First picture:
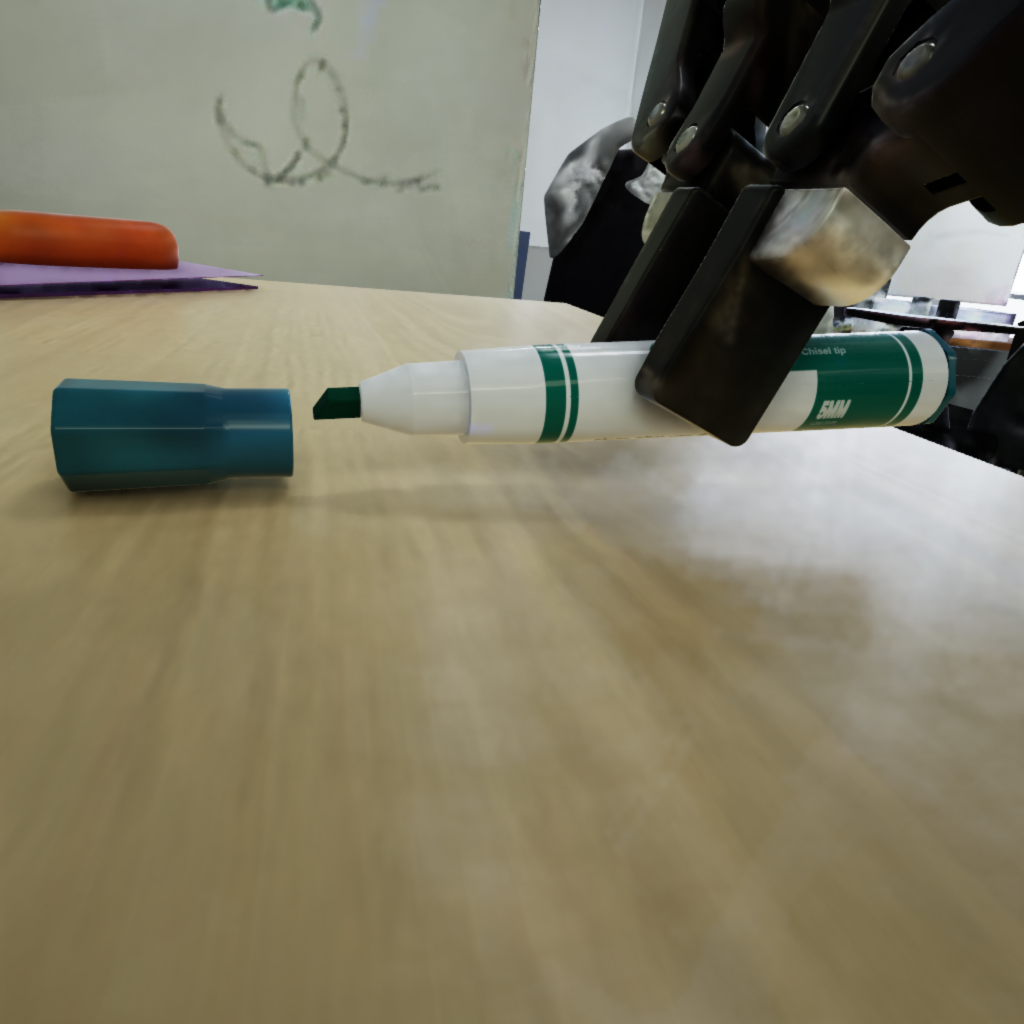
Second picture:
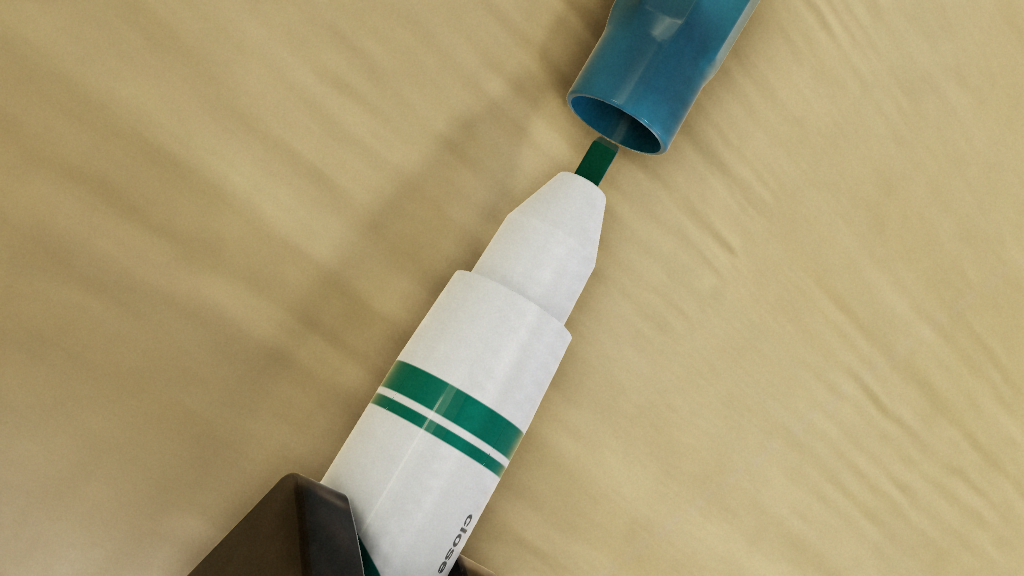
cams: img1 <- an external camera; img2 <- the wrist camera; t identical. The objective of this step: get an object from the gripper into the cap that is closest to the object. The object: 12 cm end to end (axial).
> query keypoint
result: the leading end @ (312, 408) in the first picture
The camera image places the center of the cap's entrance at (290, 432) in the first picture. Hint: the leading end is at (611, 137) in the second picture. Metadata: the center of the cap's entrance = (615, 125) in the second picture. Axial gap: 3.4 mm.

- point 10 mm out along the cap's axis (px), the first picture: (351, 432)
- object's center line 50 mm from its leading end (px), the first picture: (598, 395)
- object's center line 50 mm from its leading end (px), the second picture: (401, 498)
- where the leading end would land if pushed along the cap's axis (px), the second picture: (624, 114)
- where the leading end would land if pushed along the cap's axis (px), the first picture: (290, 408)
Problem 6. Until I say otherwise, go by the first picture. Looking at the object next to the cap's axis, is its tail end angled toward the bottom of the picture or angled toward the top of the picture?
up
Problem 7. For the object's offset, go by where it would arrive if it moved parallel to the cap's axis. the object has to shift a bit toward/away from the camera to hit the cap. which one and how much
away, 4.0 mm
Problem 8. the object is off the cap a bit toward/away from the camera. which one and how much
toward, 4.0 mm
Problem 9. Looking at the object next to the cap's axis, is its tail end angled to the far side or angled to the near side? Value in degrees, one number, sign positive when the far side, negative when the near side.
-3
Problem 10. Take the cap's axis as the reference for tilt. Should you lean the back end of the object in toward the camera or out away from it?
away
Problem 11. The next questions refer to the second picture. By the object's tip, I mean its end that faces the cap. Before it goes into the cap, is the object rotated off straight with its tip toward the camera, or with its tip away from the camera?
It's rotated with its tip away from the camera.
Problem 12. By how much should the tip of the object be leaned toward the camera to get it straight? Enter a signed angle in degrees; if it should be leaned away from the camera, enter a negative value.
4°
